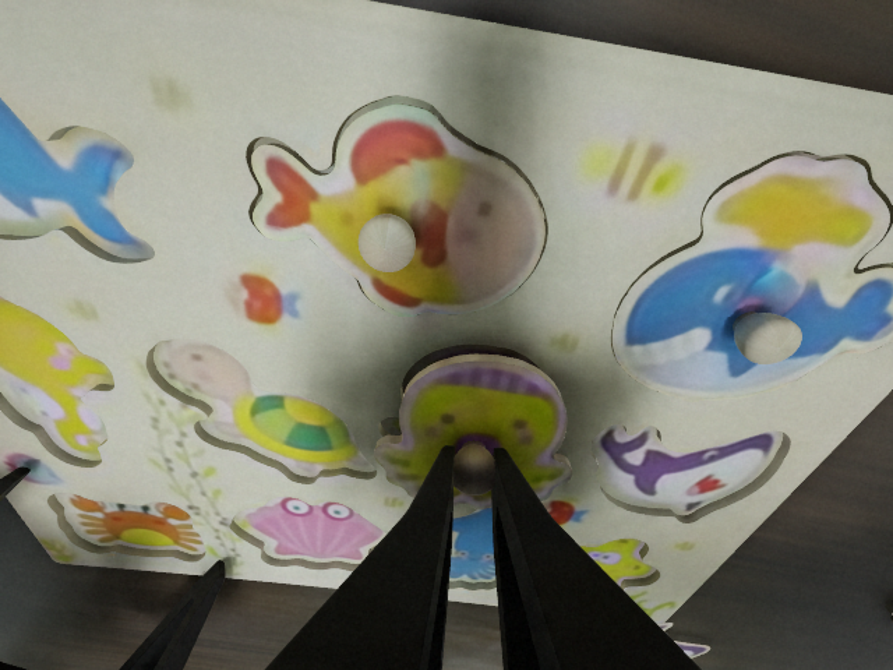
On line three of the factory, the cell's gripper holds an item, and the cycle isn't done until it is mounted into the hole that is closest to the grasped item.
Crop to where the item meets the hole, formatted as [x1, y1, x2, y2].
[290, 170, 630, 510]
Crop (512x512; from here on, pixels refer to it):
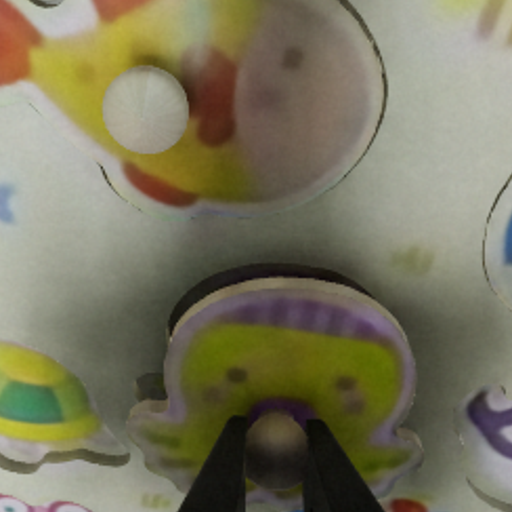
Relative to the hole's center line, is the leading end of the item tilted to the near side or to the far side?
far side
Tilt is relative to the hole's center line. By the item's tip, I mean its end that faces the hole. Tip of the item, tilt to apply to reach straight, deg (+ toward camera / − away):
3°
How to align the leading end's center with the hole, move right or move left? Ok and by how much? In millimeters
1.2 mm left
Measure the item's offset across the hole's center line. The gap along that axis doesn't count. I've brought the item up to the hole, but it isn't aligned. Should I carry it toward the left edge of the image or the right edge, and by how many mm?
The left edge, 1.2 mm
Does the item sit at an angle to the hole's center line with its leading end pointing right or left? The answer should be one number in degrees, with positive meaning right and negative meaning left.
1
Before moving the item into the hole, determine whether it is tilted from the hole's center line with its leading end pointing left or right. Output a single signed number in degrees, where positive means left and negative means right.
-1
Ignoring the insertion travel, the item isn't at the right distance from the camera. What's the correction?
Move it farther from the camera.
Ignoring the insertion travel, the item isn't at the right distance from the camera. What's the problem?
It's too close to the camera.
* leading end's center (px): (279, 408)
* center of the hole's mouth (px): (272, 381)
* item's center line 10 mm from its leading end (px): (281, 448)
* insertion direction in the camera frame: [0.02, -0.52, 0.85]
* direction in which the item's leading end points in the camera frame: [0.04, -0.47, 0.88]
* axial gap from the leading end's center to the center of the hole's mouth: 12.5 mm
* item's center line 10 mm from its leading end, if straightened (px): (282, 450)
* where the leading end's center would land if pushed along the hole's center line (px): (277, 364)
